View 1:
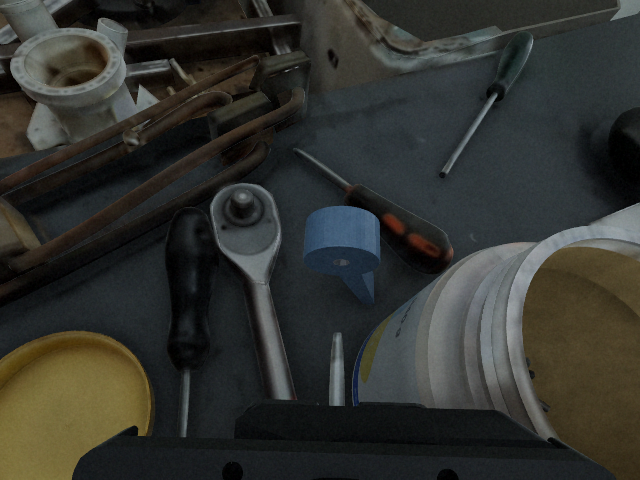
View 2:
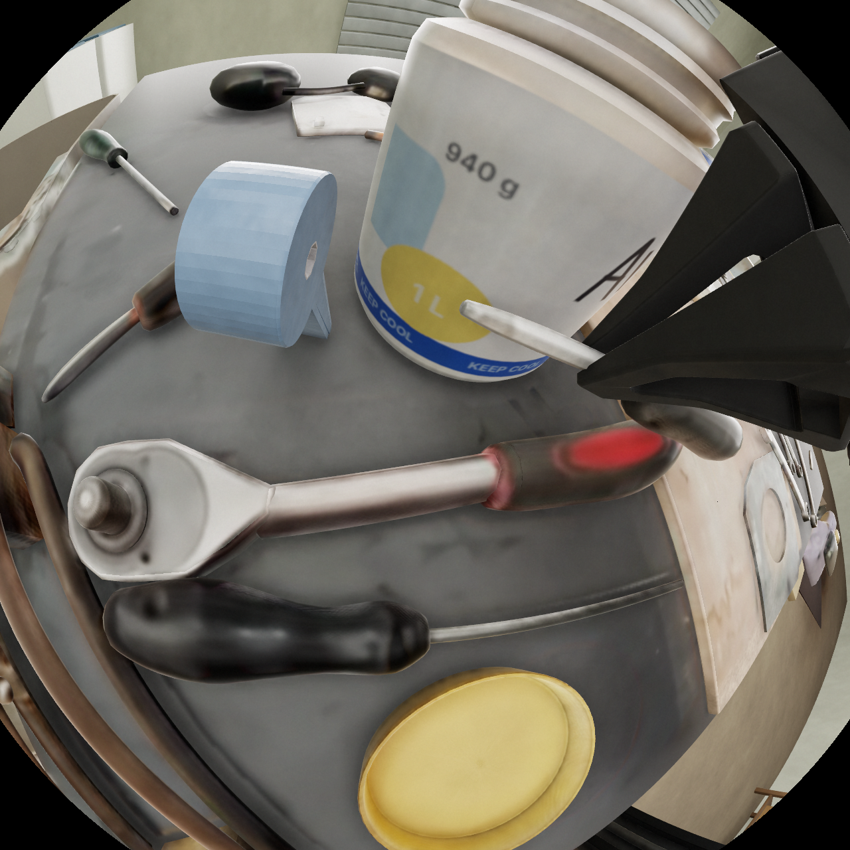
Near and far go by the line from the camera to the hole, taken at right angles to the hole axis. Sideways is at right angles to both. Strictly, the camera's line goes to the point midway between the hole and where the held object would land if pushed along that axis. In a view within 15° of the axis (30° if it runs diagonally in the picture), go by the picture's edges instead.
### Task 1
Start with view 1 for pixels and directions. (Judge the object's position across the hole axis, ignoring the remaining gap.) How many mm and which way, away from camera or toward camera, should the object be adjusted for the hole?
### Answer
2.0 mm toward the camera.
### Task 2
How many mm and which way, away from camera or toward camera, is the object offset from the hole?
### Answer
2.0 mm away from the camera.
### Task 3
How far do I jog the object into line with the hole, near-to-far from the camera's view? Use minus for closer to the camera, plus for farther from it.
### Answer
-2.0 mm
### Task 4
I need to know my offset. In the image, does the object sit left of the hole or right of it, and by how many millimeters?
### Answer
Left of it, 0.8 mm
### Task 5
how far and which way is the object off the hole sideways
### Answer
0.8 mm left
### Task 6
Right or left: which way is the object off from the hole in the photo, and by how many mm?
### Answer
Left, 0.8 mm
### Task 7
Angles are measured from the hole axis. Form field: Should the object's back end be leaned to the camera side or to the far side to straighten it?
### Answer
The back end should be leaned 9° to the camera side.
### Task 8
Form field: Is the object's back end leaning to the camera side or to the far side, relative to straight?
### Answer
The back end leans 9° to the far side.
